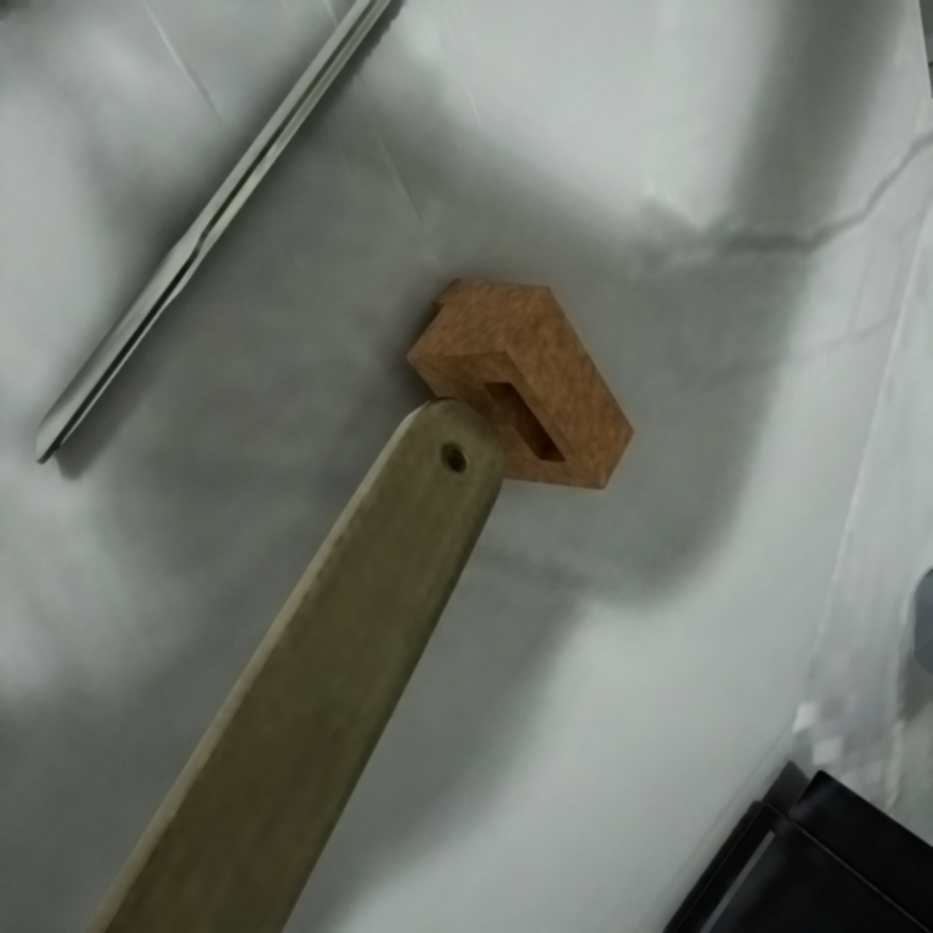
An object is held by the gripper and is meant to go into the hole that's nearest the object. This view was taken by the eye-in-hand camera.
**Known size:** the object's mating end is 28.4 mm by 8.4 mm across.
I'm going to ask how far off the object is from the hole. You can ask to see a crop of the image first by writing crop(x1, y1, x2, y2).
crop(180, 270, 660, 750)
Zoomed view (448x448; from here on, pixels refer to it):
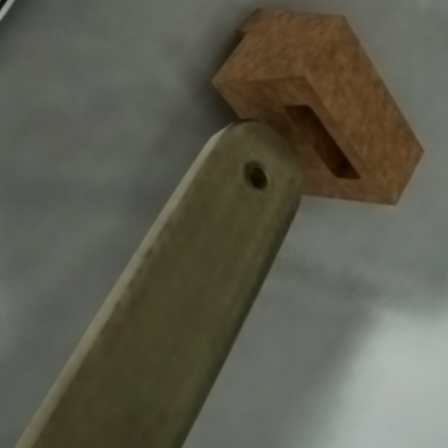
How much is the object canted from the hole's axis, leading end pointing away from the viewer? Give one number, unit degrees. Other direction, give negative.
20
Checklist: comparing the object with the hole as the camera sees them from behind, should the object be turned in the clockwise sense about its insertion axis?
Yes
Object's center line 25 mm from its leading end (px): [238, 201]
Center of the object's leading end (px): [272, 140]
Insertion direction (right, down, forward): [0.50, -0.77, 0.39]
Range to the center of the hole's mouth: 16.5 cm
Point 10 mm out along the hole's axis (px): [305, 172]
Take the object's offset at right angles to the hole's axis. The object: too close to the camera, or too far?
Too far
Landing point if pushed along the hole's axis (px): [282, 126]
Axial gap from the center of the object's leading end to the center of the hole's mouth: 5 mm
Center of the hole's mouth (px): [323, 144]
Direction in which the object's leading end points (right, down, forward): [0.34, -0.65, 0.68]
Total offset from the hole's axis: 13 mm
